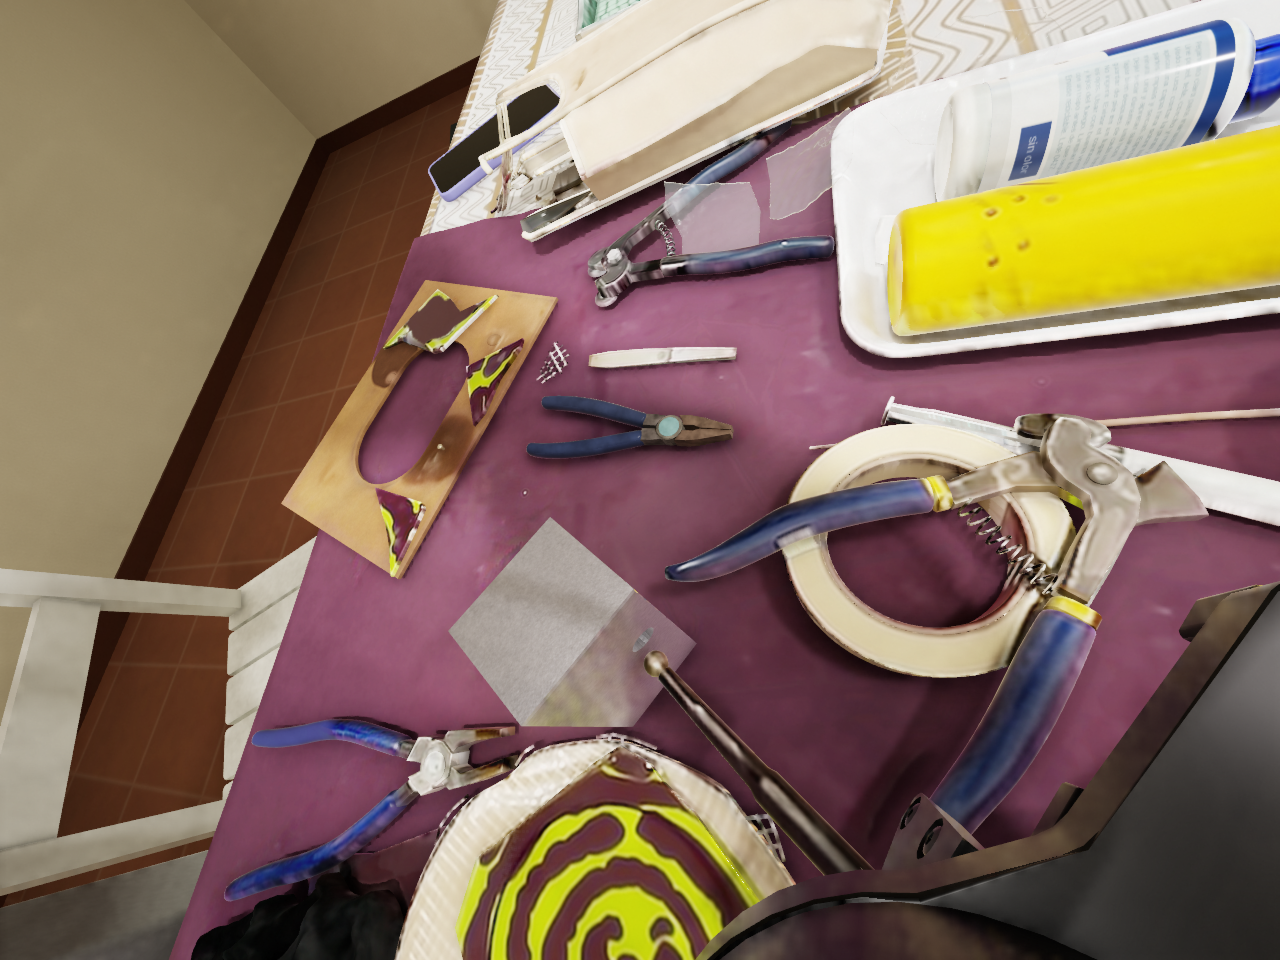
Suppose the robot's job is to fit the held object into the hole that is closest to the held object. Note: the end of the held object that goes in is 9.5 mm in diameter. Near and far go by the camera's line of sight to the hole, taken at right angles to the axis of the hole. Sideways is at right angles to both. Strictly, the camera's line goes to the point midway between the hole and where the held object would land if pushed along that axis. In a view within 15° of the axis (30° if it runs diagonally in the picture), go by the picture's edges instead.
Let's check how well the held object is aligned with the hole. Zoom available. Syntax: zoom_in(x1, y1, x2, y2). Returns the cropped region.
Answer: zoom_in(610, 600, 750, 740)
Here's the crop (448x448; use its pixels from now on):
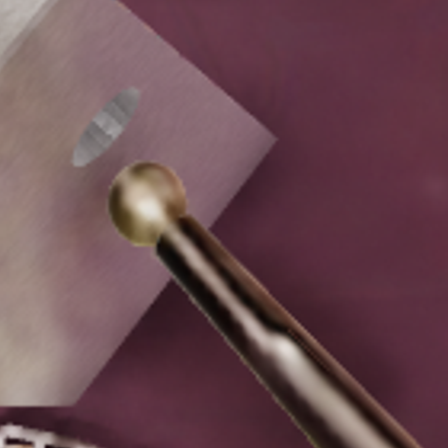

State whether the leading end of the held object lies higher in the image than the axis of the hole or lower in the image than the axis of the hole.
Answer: lower

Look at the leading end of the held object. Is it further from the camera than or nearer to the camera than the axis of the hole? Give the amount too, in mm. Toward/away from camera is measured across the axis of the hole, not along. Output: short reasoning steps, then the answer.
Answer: Leading end at [122, 176], hole at [106, 127]
Gap along the axis ≈ 2.3 mm
Pushed straight in, it lands at [109, 164]
Its miss has a component of 25.7 px further from the camera
Scale that way ≈ 2.6 px/mm
Offset = 25.7 / 2.6 = 9.9 mm
Final answer: further, 9.9 mm

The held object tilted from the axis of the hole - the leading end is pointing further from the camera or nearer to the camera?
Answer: further
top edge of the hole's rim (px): [138, 89]
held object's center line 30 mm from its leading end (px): [296, 362]
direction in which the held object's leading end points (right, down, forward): [-0.61, -0.41, 0.68]
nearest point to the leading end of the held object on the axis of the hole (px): [120, 139]
